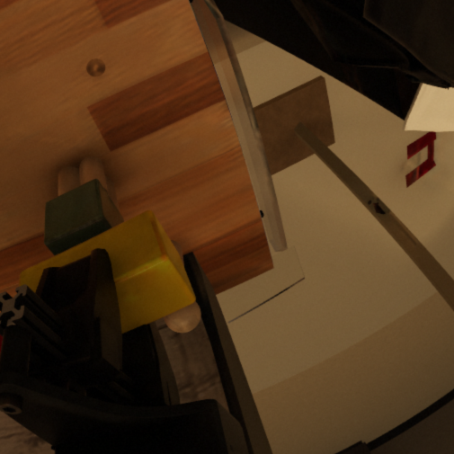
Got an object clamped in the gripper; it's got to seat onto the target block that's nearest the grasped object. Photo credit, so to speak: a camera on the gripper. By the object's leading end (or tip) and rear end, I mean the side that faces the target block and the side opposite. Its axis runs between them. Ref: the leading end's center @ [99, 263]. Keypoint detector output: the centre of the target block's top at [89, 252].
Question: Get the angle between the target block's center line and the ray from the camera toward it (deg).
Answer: 44
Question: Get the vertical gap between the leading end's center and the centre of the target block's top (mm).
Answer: 7.6
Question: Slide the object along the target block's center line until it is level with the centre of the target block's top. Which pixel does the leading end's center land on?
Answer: [97, 251]
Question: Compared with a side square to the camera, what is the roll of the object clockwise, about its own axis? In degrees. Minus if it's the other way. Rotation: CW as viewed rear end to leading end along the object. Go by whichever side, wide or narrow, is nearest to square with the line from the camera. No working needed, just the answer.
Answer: -23
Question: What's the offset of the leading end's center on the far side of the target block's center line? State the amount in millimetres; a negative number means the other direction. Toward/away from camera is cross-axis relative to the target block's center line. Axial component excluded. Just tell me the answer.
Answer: -0.2
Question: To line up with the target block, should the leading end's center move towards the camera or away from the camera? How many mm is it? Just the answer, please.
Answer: 0.2 mm away
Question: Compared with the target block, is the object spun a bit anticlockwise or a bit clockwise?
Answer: anticlockwise
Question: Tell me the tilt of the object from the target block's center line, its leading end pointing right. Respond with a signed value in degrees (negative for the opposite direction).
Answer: -1
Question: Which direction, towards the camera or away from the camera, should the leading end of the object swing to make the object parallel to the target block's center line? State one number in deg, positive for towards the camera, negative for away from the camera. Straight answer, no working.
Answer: 3
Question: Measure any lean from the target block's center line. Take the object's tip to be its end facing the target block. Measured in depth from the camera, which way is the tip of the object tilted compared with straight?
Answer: Away from the camera
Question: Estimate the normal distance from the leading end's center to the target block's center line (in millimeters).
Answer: 3.6
